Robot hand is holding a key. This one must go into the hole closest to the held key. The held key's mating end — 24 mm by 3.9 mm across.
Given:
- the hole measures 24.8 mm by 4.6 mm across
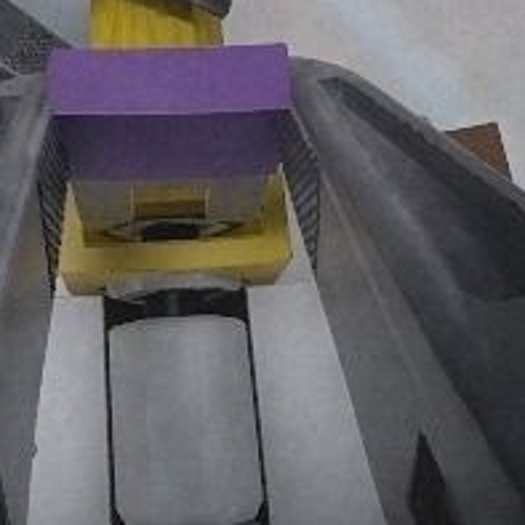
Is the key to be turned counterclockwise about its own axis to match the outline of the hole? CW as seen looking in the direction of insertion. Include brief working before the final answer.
Across its bottom, its midline runs from [87, 217] to [252, 213]
Matched to the hole, that would run from [87, 219] to [252, 210]
So it's rolled about 2° clockwise
Final answer: Yes

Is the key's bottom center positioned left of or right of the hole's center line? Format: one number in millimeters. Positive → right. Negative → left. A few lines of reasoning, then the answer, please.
Bottom at [169, 216], hole at [172, 222]
Gap along the axis ≈ 2.4 mm
Pushed straight in, it lands at [169, 220]
Its miss has a component of 3.2 px left
Scale that way ≈ 7.25 px/mm
Offset = 3.2 / 7.25 = 0.4 mm
Final answer: -0.4

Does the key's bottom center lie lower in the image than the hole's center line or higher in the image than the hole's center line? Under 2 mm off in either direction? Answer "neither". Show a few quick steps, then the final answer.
Bottom at [169, 216], hole at [172, 222]
Gap along the axis ≈ 2.4 mm
Pushed straight in, it lands at [169, 220]
Its miss has a component of 2.0 px up in the image
Scale that way ≈ 6.47 px/mm
Offset = 2.0 / 6.47 = 0.3 mm
Final answer: neither

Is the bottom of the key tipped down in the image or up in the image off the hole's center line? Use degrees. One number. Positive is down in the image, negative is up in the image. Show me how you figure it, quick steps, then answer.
Bottom at [169, 216]
30 mm back along its center line: [169, 131]
If it were straight, that would be at [173, 150]
The difference has a component of 20.3 px up in the image
At about 8.2 px/mm, that's 20.3 / 8.2 = 2.5 mm
Its tail end leans asin(2.5 / 30) = 5° that way, so its bottom points down in the image
Final answer: 5
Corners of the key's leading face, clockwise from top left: [87, 208], [251, 204], [253, 221], [86, 225]
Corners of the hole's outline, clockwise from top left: [83, 205], [259, 195], [264, 236], [83, 246]
